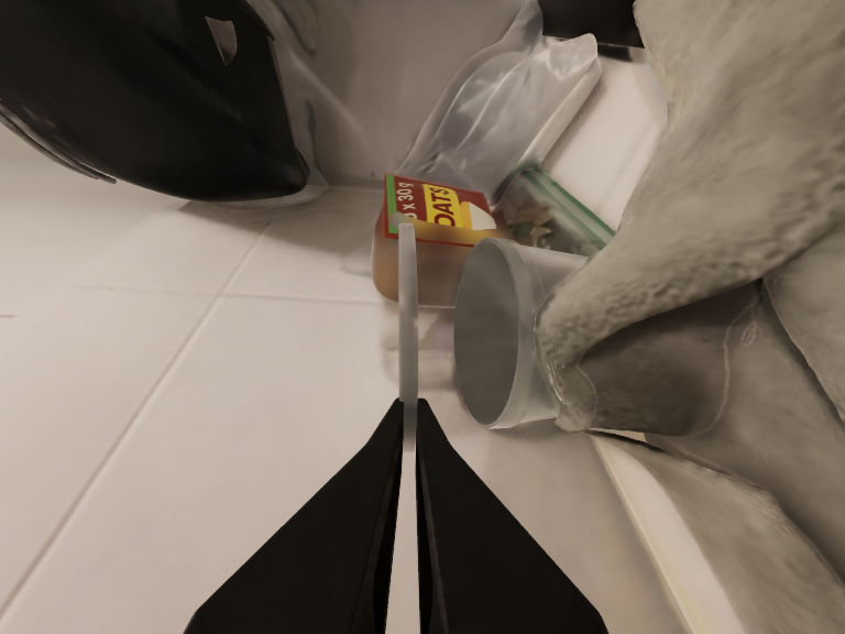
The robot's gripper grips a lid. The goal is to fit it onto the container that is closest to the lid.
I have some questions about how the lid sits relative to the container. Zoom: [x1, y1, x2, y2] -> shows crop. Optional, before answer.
[290, 100, 710, 520]
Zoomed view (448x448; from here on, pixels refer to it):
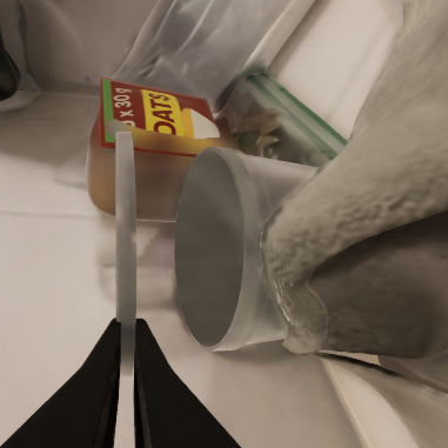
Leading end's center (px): (128, 251)
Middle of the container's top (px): (198, 247)
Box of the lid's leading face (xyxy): [125, 131, 136, 377]
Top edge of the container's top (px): (199, 151)
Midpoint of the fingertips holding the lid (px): (128, 331)
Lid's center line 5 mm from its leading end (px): (119, 251)
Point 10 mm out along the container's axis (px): (182, 246)
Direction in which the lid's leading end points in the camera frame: [1.00, 0.00, 0.09]
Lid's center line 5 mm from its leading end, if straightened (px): (119, 251)
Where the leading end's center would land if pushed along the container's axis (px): (206, 252)

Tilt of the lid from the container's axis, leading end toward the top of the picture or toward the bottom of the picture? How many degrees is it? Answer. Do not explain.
1.4 deg up

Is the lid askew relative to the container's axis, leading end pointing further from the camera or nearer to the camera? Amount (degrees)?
3.3 deg nearer

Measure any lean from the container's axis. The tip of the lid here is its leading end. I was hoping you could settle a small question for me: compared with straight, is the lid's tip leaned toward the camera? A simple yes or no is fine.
Yes

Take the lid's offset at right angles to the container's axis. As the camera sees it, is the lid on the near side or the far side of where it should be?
the near side
